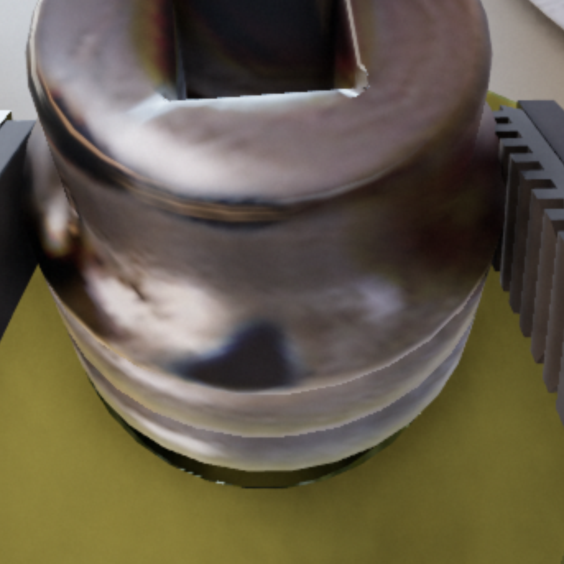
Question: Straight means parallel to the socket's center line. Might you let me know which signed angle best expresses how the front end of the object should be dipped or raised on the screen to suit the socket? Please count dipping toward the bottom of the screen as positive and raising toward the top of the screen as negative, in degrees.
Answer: -20°

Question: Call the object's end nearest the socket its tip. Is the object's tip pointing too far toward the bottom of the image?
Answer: Yes

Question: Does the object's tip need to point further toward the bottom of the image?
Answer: No

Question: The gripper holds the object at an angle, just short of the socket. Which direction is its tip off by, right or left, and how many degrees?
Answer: Right, 4 degrees

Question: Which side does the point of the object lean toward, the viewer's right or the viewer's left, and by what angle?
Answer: The viewer's right, 4°

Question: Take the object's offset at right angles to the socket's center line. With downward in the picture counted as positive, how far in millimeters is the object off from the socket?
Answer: +0.8 mm

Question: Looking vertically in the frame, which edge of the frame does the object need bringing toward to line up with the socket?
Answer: The top edge

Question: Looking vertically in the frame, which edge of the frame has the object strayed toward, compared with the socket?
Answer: The bottom edge
